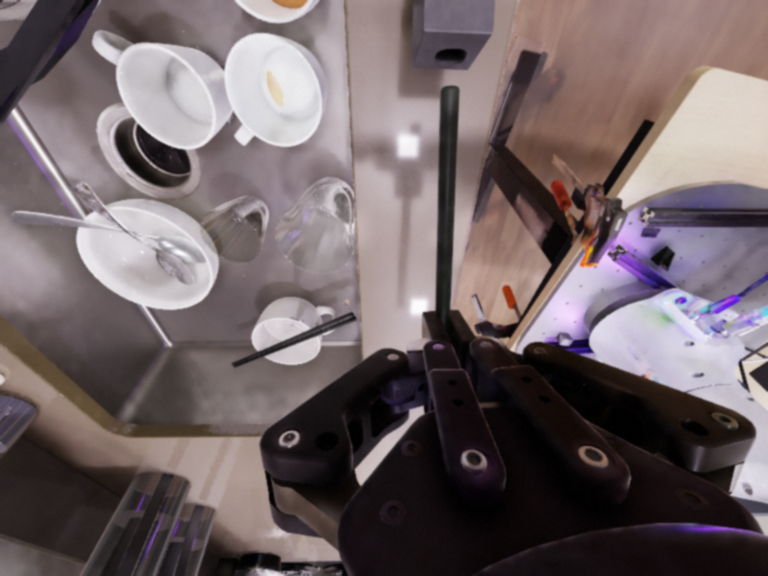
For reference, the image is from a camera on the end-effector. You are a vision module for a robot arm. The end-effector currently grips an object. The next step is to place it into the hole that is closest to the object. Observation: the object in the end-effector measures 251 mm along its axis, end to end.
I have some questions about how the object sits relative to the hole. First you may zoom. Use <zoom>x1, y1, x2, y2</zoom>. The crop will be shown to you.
<zoom>340, 0, 510, 170</zoom>
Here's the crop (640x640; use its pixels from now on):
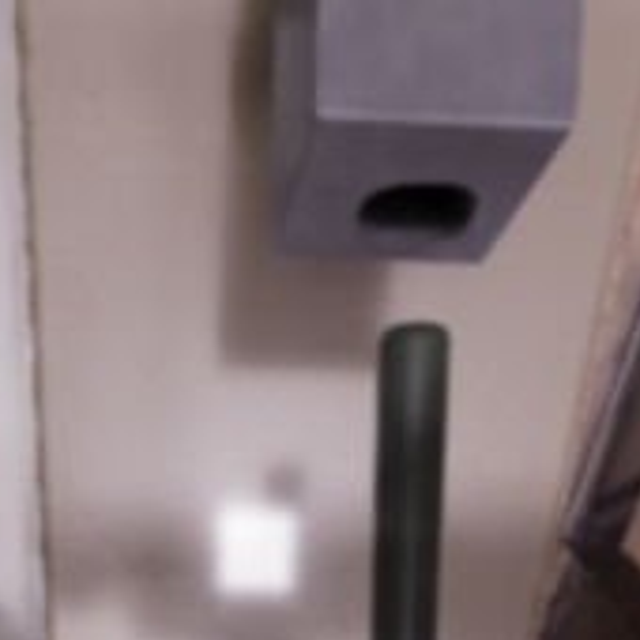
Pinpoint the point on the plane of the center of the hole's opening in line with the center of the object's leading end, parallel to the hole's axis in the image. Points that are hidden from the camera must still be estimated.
(419,174)
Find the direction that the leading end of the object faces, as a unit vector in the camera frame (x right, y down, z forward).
[-0.03, -0.95, -0.31]
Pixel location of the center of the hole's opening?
(415,215)
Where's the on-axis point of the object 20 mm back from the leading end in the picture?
(406,532)
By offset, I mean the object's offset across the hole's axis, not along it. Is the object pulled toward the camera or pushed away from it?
pulled
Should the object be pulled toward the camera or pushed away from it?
pushed
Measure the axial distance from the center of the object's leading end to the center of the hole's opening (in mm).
14.6
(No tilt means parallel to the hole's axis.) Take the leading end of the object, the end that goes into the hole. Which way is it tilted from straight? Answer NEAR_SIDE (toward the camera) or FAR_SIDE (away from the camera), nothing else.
NEAR_SIDE
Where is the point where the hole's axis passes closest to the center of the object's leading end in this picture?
(409,359)
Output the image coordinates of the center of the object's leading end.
(413,328)
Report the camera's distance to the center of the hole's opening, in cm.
16.6 cm
